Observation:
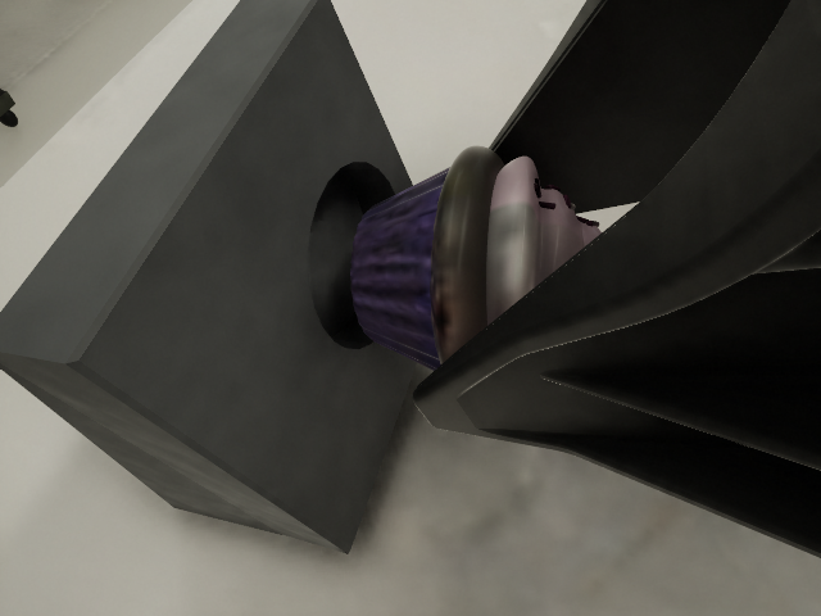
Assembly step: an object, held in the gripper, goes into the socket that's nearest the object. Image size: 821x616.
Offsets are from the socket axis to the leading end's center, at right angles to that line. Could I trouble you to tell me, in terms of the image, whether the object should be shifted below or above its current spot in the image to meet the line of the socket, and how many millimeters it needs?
Above, 3.7 mm
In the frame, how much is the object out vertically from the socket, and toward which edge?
3.7 mm, toward the bottom edge
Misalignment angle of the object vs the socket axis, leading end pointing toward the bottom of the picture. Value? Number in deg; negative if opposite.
3
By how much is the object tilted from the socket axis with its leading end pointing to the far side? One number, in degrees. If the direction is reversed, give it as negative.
-10
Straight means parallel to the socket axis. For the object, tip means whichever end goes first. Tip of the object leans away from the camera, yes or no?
No
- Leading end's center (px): (372, 274)
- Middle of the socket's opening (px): (363, 256)
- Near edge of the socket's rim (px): (307, 252)
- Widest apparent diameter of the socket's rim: 188 px
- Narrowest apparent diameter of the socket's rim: 98 px
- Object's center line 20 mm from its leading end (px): (461, 273)
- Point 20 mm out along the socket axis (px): (446, 260)
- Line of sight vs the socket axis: 59 deg
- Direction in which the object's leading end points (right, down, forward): [-0.96, -0.01, 0.29]
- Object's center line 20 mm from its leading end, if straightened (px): (456, 279)
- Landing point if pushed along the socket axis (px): (363, 273)
